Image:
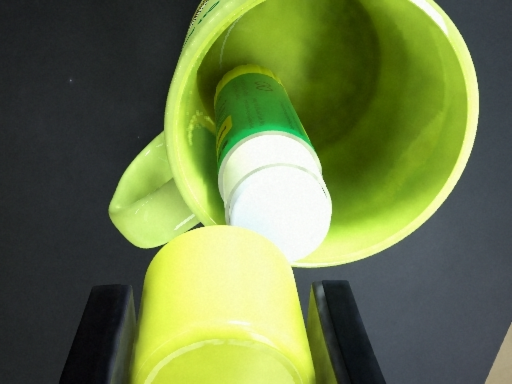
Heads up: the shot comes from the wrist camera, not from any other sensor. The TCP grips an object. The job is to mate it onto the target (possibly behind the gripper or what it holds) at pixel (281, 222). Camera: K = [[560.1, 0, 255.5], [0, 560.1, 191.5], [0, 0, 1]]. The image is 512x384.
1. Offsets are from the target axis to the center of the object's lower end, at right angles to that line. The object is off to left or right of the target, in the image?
Left

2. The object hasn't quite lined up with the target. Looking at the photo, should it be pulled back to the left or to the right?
It should be pulled back to the right.
